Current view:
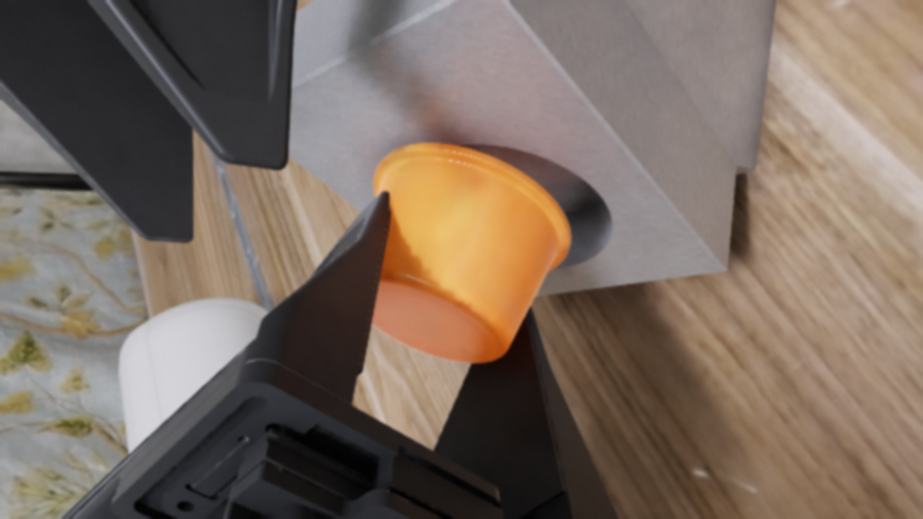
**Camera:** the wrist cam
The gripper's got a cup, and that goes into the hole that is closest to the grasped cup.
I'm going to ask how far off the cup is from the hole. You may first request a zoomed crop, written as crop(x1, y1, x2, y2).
crop(280, 0, 730, 450)
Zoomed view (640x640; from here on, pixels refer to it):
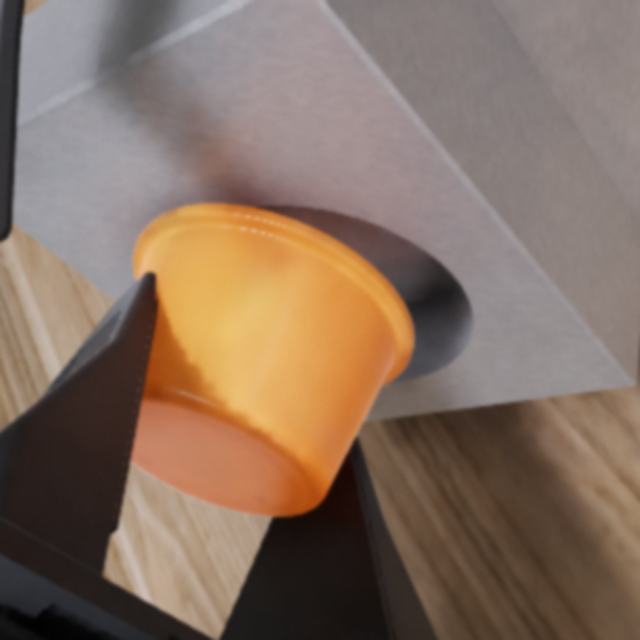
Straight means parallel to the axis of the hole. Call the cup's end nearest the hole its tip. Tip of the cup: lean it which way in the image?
Left
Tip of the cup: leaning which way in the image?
Right
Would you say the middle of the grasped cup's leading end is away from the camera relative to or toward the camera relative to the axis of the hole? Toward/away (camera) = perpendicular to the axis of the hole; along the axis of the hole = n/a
toward
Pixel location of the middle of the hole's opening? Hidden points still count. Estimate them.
[320, 304]
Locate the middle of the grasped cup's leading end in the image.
[272, 304]
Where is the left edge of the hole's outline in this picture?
[175, 263]
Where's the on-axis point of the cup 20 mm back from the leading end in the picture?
[238, 381]
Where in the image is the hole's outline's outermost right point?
[466, 346]
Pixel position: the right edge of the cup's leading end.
[410, 356]
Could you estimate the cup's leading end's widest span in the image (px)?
296
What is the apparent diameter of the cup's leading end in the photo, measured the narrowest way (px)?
155
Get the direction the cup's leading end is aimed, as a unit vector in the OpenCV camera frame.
[0.34, -0.82, 0.46]
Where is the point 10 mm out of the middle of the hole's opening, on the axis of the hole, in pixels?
[309, 343]
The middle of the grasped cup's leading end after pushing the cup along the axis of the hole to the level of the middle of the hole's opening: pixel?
[276, 288]
